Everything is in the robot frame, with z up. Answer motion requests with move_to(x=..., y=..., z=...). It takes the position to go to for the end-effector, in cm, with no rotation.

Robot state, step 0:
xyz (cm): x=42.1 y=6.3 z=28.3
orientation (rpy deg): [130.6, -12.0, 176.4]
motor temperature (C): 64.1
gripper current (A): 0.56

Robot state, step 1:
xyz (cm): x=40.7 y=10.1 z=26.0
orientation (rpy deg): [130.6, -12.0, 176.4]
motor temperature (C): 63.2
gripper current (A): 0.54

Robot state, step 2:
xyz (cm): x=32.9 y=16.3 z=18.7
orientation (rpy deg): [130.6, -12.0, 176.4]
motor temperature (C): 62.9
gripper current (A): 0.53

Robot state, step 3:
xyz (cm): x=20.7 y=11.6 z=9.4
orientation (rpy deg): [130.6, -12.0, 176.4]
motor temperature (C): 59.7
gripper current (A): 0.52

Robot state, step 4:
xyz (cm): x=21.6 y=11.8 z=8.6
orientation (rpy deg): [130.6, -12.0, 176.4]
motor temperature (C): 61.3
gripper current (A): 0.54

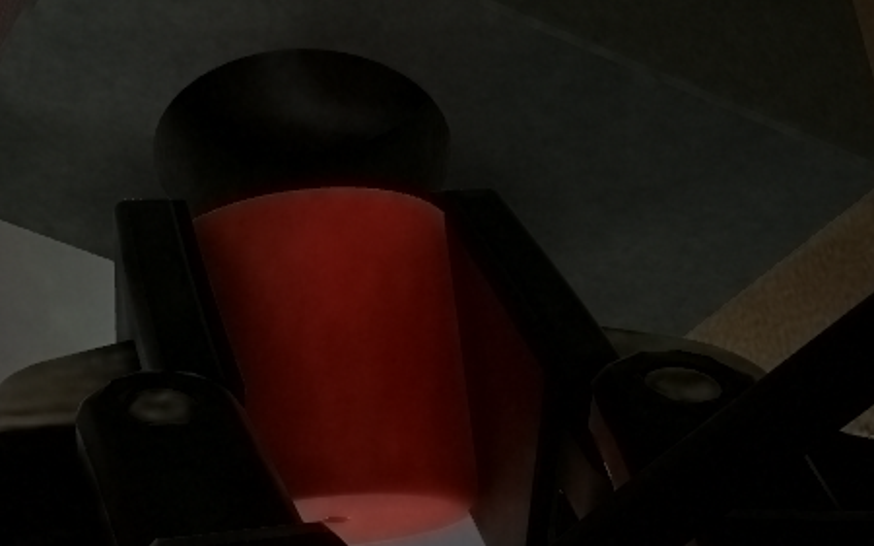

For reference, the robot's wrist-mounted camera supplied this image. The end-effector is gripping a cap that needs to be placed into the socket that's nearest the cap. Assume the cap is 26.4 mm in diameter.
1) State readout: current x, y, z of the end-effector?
x=21.6 y=11.8 z=8.6
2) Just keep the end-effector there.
move_to(x=21.6, y=11.8, z=8.6)
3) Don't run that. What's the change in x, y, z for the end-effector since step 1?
x=-19.1 y=1.7 z=-17.4
